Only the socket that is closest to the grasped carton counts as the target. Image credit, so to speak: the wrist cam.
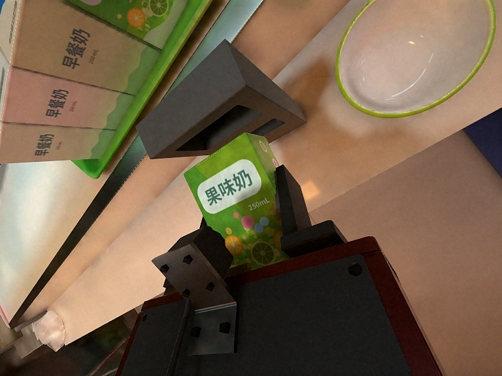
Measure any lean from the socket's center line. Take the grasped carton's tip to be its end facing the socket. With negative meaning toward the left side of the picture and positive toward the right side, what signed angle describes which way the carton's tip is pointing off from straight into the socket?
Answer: -2°
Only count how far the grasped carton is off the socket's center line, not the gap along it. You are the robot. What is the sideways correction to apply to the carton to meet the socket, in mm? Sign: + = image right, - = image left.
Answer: +3.5 mm
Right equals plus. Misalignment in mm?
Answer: -3.5 mm
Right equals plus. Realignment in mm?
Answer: 3.5 mm
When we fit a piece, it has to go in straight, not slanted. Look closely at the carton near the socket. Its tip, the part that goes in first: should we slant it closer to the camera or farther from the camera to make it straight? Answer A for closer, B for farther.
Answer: A
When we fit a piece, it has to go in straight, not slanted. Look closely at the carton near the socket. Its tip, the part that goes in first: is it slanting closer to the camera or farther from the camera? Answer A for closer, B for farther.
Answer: B
